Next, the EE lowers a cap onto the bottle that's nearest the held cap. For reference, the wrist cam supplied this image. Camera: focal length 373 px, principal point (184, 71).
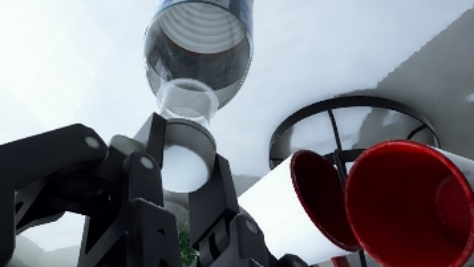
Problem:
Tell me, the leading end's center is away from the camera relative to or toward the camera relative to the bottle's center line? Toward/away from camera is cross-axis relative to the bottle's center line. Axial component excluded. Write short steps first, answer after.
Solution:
Leading end at (182, 144), bottle at (187, 103)
Gap along the axis ≈ 29.1 mm
Pushed straight on, it lands at (191, 99)
Its miss has a component of 5.7 px toward the camera
Scale that way ≈ 1.4 px/mm
Offset = 5.7 / 1.4 = 4.1 mm
Answer: toward
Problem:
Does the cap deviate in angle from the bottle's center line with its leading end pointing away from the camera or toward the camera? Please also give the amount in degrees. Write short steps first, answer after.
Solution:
If it were straight, the cap would be seen about 52° from end-on
It's seen about 44° from end-on
Its rear end leans 52 - 44 = 8° toward the camera, so its leading end points away from the camera
Answer: away, 8 deg
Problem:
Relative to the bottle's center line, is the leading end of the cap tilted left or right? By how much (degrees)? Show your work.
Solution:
Leading end at (182, 144)
10 mm back along its center line: (177, 160)
If it were straight, that would be at (179, 163)
The difference has a component of 1.5 px left
At about 2.37 px/mm, that's 1.5 / 2.37 = 0.6 mm
Its rear end leans asin(0.6 / 10) = 3° that way, so its leading end points right
Answer: right, 3 deg
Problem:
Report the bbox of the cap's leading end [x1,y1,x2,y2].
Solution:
[149, 117, 216, 169]
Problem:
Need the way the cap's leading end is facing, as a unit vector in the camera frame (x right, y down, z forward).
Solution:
[0.19, -0.52, 0.83]
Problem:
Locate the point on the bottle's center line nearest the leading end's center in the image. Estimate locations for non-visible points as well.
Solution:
(177, 149)
